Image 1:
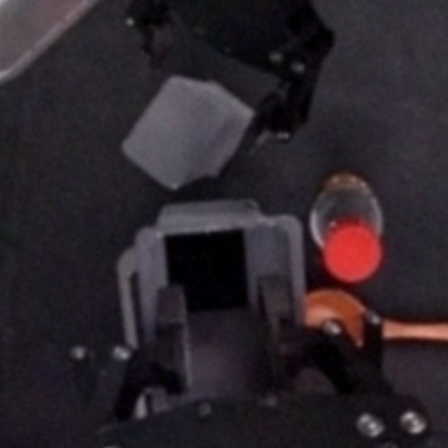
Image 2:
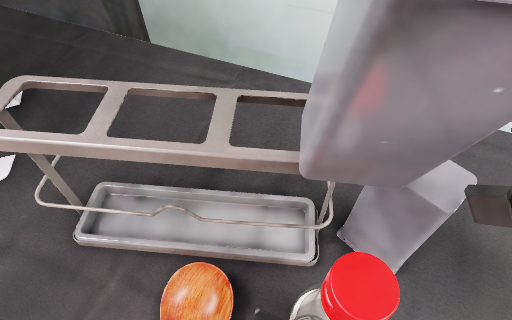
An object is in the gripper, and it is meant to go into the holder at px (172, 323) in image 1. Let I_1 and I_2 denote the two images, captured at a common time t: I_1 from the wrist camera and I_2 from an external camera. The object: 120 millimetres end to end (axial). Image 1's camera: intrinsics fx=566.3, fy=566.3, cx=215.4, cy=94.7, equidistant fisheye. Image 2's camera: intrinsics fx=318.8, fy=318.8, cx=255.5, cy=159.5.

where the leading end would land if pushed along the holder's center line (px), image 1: (208, 254)

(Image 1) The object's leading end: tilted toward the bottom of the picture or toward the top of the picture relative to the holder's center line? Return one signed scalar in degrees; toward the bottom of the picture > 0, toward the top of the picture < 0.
5

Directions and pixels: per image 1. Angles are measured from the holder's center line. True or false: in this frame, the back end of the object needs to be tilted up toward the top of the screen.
False
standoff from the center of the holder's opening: 7.7 mm
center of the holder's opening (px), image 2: (281, 122)
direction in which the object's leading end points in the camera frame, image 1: [-0.07, 0.11, 0.99]
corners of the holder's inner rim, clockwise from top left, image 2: (237, 94), (330, 100), (333, 154), (227, 146)
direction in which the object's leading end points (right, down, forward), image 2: [-0.03, 0.37, 0.93]
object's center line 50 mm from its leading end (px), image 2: (390, 97)
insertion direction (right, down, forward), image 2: [0.00, 0.61, 0.79]
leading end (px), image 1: (205, 257)
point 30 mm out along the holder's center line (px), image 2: (285, 83)

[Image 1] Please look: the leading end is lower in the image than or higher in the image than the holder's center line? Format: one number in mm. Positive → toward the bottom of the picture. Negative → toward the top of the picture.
-41.5

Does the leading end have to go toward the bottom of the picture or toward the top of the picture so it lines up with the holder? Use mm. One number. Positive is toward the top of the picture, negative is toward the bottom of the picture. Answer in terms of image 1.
-41.5
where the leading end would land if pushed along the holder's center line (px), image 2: (349, 156)

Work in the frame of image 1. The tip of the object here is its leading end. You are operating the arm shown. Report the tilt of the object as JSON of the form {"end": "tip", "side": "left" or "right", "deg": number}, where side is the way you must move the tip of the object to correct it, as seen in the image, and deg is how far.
{"end": "tip", "side": "right", "deg": 15}

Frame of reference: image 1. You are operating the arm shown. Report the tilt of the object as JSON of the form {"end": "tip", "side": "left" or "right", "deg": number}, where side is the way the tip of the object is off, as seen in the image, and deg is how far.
{"end": "tip", "side": "left", "deg": 15}
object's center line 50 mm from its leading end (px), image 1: (211, 277)
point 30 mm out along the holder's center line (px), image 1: (157, 343)
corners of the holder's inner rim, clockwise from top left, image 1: (127, 270), (208, 269), (218, 374), (139, 371)
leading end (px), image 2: (352, 147)

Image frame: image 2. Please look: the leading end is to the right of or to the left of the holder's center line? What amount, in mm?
right, 43.1 mm

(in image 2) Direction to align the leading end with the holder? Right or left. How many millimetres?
left, 43.1 mm
